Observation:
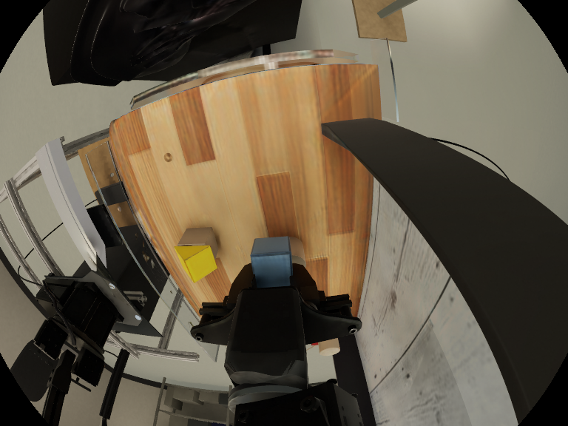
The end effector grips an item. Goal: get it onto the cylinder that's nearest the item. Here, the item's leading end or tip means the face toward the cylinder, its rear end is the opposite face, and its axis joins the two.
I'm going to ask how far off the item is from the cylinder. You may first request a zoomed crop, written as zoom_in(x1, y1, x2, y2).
zoom_in(220, 210, 320, 310)
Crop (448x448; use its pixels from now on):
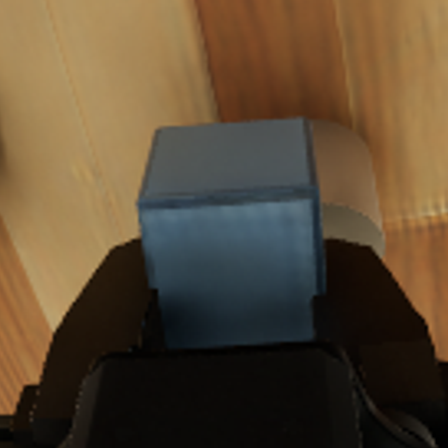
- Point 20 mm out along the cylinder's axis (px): (325,324)
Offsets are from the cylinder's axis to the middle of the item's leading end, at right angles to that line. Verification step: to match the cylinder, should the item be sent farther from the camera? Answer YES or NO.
YES
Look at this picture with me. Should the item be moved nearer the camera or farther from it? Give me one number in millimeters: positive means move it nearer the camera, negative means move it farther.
-15.0 mm
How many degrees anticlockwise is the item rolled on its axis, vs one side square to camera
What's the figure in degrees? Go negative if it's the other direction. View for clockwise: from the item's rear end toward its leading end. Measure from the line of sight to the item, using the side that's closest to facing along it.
6
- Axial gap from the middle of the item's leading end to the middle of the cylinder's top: 17.5 mm
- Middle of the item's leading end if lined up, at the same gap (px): (324,314)
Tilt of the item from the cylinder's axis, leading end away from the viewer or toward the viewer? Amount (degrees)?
Away, 13 deg
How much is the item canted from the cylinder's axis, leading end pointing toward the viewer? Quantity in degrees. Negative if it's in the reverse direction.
-13
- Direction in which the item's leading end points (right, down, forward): [-0.03, -0.30, 0.95]
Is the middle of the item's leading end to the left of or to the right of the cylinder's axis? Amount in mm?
Left, 14.6 mm
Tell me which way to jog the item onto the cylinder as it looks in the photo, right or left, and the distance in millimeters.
Right, 14.6 millimeters
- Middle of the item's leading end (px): (246,265)
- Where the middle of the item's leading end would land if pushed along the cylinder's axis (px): (246,204)
